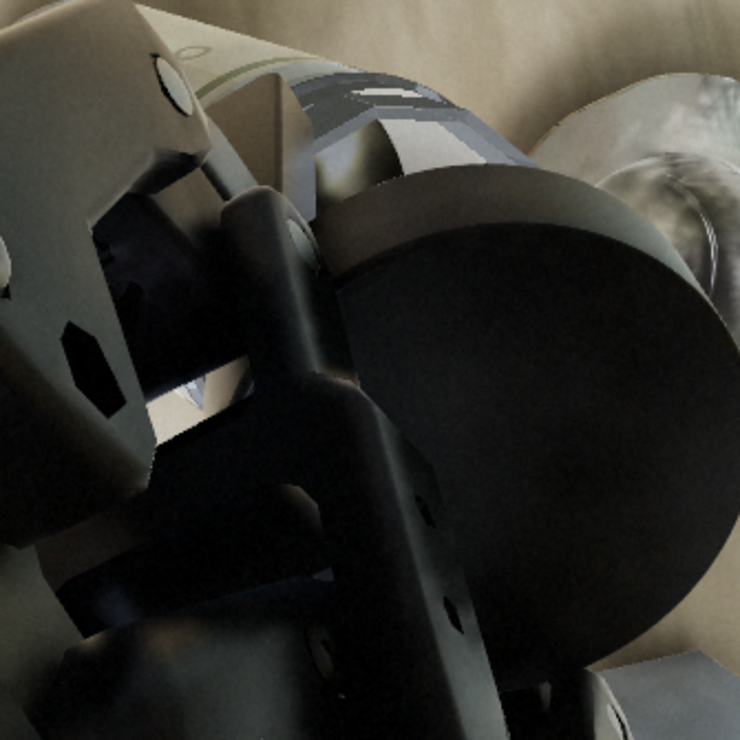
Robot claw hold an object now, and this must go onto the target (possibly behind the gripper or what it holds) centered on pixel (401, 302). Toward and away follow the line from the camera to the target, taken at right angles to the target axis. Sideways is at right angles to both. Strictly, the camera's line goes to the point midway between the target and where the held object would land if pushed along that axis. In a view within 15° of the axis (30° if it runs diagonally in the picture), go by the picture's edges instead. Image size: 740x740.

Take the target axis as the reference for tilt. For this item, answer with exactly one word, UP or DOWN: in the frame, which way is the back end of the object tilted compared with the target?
DOWN
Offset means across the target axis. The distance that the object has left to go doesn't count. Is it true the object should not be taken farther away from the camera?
No
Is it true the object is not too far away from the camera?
Yes
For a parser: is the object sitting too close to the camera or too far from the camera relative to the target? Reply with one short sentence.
It is too close to the camera.
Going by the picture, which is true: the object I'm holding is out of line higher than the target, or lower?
lower
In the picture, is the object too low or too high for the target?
It's too low in the picture.
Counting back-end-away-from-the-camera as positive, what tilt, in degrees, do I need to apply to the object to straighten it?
11 degrees
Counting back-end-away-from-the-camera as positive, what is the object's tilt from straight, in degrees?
-11 degrees
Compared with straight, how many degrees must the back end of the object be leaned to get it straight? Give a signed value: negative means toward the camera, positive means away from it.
+11°
